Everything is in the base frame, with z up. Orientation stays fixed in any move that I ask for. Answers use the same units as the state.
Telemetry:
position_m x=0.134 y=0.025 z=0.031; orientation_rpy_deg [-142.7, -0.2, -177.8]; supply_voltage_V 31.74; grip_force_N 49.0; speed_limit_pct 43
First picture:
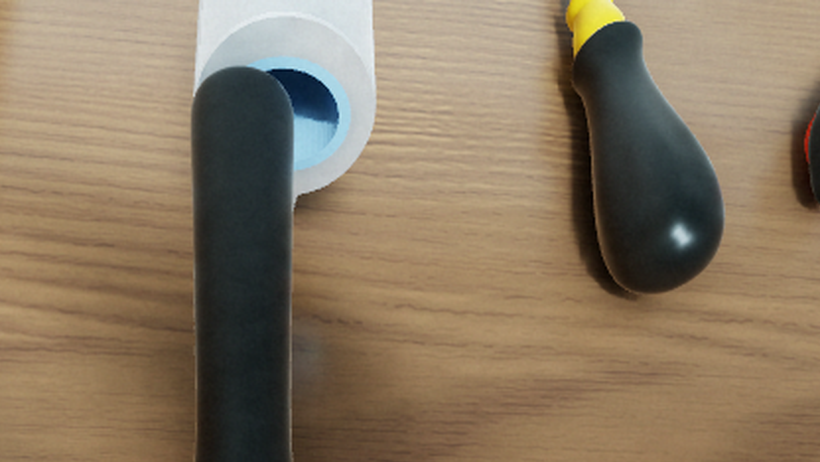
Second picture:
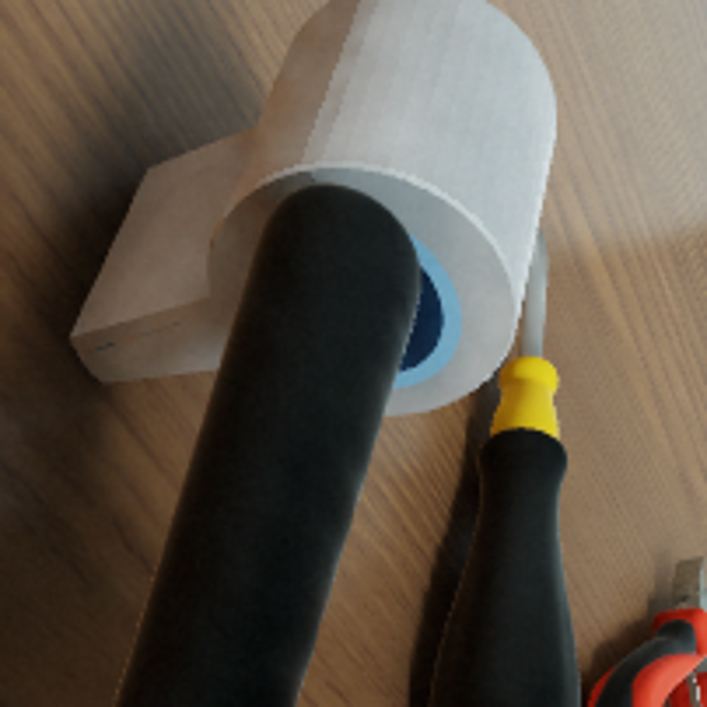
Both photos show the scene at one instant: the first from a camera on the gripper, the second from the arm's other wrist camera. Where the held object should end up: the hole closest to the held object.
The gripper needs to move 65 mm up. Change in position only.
x=0.000 y=0.000 z=0.065
